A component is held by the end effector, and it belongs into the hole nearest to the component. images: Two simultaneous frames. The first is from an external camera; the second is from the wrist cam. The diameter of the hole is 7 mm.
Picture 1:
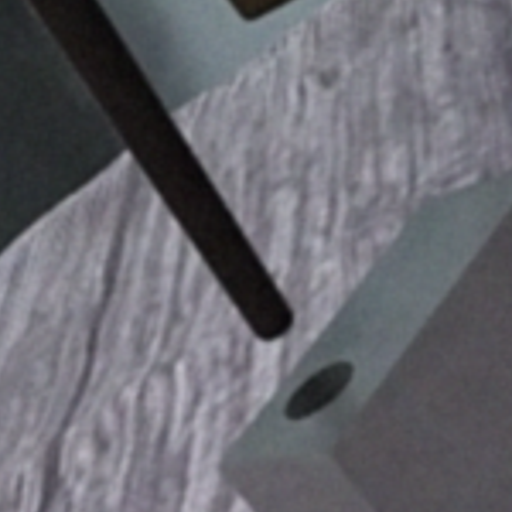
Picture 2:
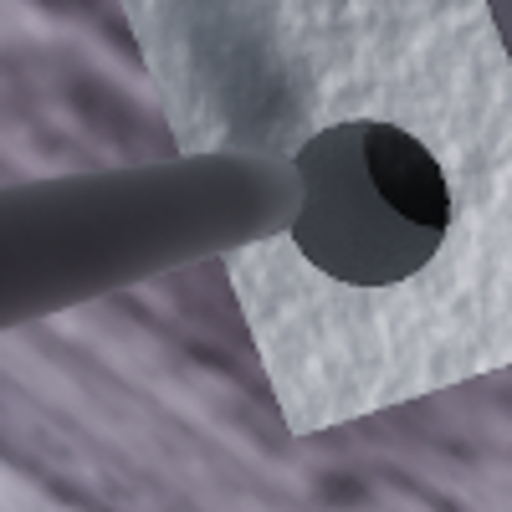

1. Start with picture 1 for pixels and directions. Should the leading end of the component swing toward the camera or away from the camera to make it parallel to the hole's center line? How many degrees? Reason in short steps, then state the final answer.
Leading end at [279, 331]
30 mm back along its center line: [75, 20]
If it were straight, that would be at [51, 40]
The difference has a component of 1.2 px away from the camera
At about 1.92 px/mm, that's 1.2 / 1.92 = 0.6 mm
Its back end leans asin(0.6 / 30) = 1° that way, so its leading end points toward the camera
Answer: 1 degree away
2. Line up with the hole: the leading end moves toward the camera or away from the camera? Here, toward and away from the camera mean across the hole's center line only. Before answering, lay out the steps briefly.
Picture 1: leading end at [279, 331], hole at [318, 390]
Picture 2: leading end at [264, 189], hole at [366, 203]
Let g be the gap along the axis, d the offset away from picture 1's camera, and s the offset to the right in picture 1
s ≈ 0.4 mm
In picture 1 it looks 5.9 mm out along the axis: 0.92 g + 0.38 d = 5.9
In picture 2 it looks -2.8 mm across the axis (down is positive): -0.75 d - 0.66 s = -2.8
Solving: g = 5.0 mm, d = 3.4 mm
Answer: toward
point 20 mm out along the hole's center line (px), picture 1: [172, 204]
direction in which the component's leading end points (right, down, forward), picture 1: [0.54, 0.75, 0.39]
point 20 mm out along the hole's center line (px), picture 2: [258, 277]
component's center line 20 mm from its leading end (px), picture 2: [145, 220]
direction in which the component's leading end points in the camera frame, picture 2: [0.37, 0.05, 0.93]
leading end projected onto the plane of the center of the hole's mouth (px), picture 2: [291, 173]
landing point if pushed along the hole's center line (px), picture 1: [313, 375]
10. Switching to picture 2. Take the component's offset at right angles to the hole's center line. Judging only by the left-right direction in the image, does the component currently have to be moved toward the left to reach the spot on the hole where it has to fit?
No
